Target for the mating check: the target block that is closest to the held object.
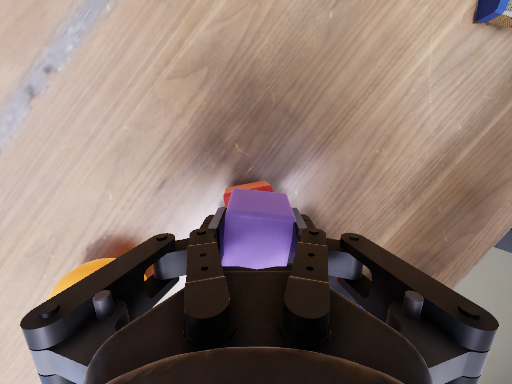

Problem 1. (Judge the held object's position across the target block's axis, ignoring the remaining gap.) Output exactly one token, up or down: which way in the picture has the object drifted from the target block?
up
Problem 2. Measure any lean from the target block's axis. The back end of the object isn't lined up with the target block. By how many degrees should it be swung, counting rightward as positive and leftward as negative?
+5°
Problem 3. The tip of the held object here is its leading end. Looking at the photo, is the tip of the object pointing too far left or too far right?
It's pointing too far right.
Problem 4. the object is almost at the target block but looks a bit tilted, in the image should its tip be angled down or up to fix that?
its tip should be angled down.
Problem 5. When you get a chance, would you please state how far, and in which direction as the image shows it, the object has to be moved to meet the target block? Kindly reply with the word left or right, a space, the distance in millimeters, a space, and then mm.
left 3 mm
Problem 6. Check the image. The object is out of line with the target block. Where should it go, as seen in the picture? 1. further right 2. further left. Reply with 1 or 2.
2
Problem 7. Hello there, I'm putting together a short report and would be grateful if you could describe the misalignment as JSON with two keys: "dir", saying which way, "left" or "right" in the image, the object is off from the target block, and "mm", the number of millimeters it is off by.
{"dir": "right", "mm": 3}
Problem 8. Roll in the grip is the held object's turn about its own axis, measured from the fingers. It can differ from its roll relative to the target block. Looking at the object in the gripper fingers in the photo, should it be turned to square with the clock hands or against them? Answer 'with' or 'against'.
against
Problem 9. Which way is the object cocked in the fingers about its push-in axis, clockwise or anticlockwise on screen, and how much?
clockwise, 7°
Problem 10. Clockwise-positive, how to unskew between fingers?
-7°
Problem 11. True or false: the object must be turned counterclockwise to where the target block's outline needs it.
True
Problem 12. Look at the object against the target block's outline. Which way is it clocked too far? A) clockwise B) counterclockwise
A
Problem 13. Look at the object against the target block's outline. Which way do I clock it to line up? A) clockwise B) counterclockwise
B
